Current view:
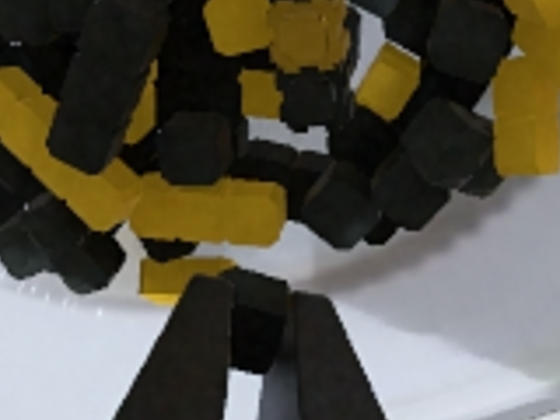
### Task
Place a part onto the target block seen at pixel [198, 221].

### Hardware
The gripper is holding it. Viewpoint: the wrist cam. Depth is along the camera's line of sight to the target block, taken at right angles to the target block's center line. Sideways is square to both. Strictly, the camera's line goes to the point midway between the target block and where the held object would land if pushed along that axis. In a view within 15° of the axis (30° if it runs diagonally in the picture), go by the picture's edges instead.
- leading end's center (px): [246, 302]
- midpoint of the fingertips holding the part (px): [239, 307]
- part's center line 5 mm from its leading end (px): [247, 332]
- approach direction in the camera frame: [0.26, -0.33, 0.91]
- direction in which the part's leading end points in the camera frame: [0.01, -0.41, 0.91]
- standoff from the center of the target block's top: 19 mm
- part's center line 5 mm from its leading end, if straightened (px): [235, 328]
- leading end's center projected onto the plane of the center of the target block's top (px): [279, 223]
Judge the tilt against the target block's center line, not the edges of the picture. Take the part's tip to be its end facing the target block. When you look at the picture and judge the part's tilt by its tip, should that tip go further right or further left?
The tip should go further right.
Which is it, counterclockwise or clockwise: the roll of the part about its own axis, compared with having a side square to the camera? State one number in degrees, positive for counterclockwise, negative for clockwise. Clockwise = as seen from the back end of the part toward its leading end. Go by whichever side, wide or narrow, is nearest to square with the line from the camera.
-23
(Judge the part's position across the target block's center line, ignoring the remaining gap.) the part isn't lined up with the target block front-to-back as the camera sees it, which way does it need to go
back, away from the camera
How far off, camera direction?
5 mm too close to the camera.
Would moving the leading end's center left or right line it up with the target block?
left
